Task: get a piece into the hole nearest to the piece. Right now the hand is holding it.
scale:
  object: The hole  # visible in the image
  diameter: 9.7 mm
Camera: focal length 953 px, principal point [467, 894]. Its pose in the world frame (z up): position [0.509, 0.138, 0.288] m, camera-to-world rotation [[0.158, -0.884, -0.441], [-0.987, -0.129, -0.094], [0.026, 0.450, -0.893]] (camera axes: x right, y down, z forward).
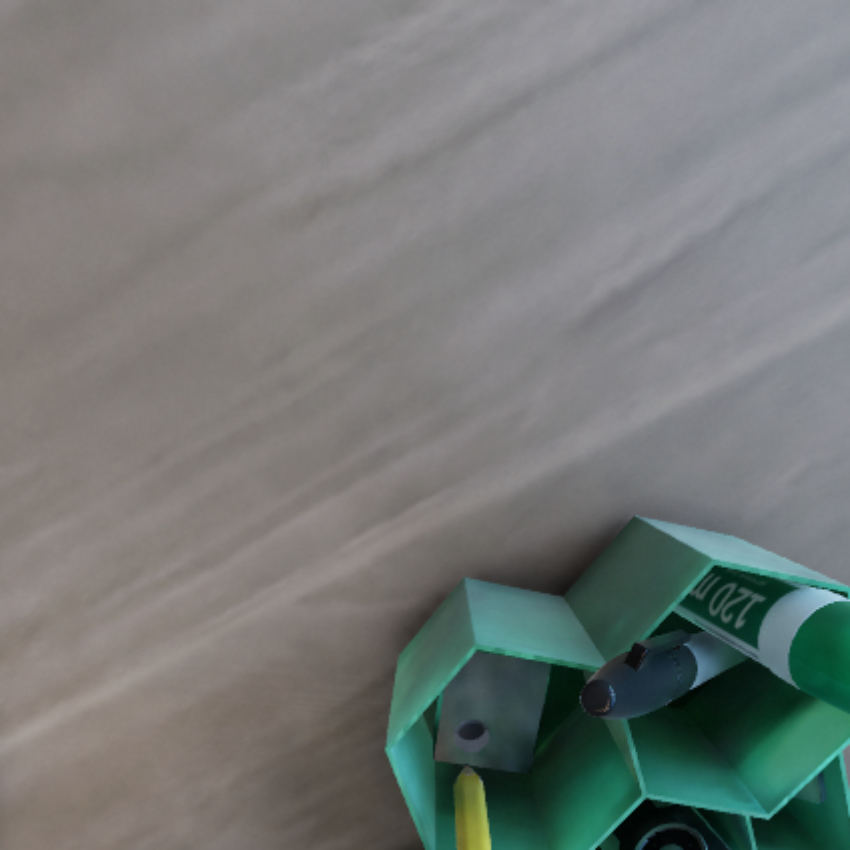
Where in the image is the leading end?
[466, 764]
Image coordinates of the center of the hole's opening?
[471, 736]
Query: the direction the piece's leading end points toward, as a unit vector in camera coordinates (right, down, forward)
[-0.03, -0.46, 0.89]
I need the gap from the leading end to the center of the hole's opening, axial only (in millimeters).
12.9 mm
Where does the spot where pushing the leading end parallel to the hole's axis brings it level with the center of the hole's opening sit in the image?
[465, 749]
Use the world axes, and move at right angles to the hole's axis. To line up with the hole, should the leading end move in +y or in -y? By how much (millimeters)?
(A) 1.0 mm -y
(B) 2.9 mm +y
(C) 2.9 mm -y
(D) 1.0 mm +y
A
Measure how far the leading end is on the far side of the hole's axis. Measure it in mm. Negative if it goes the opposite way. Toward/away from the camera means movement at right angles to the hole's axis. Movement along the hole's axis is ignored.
3.6
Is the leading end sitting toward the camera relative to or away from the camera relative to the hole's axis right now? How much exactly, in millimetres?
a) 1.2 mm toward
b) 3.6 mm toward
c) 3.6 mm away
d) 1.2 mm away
c
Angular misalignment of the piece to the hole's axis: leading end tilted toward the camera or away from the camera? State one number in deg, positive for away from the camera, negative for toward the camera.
-0.9
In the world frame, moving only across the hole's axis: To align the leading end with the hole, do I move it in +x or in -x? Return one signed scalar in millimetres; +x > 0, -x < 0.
4.0
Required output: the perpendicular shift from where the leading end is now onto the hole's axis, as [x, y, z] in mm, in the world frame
[4.0, -1.0, 0.0]
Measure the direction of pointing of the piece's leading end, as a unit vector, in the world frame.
[0.02, 0.01, -1.00]
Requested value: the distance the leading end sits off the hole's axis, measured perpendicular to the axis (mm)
4.1 mm
